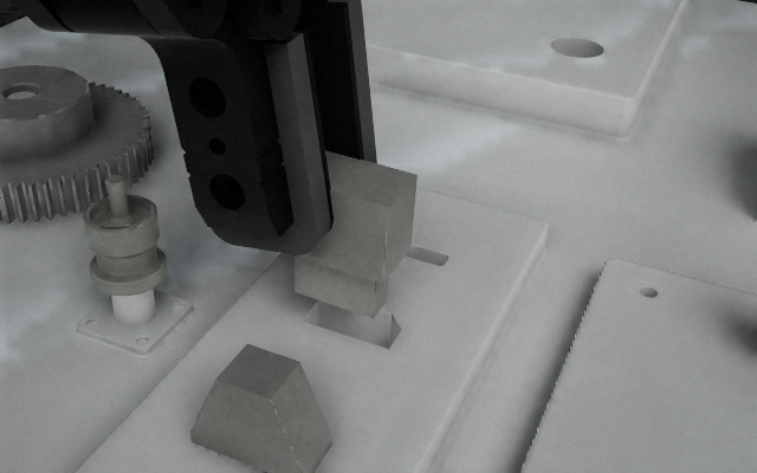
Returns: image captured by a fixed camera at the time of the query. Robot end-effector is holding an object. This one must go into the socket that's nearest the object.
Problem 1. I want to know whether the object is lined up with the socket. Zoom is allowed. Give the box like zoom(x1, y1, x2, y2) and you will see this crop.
zoom(210, 110, 490, 390)
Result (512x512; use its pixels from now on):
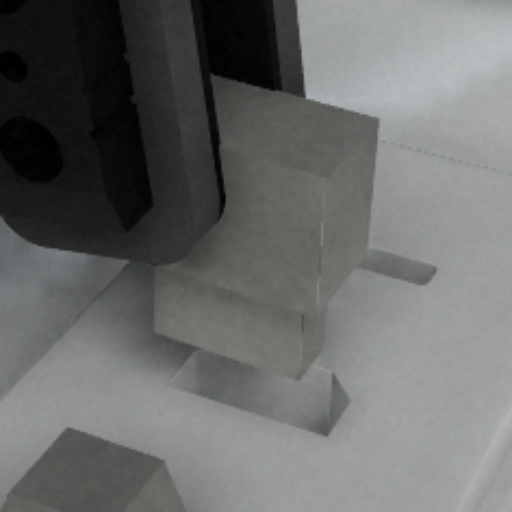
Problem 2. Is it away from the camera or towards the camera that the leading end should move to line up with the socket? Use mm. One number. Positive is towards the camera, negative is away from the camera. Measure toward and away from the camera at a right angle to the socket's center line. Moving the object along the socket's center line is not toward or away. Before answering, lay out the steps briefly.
Leading end at x=243, y=334, socket at x=266, y=382
Gap along the axis ≈ 8.8 mm
Pushed straight in, it lands at x=241, y=400
Its miss has a component of 18.7 px towards the camera
Scale that way ≈ 5.95 px/mm
Offset = 18.7 / 5.95 = 3.1 mm
Answer: -3.1
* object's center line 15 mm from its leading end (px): x=248, y=213
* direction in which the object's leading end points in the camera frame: [-0.06, 0.83, 0.55]
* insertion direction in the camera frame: [-0.04, 0.83, 0.56]
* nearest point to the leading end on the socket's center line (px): x=268, y=317
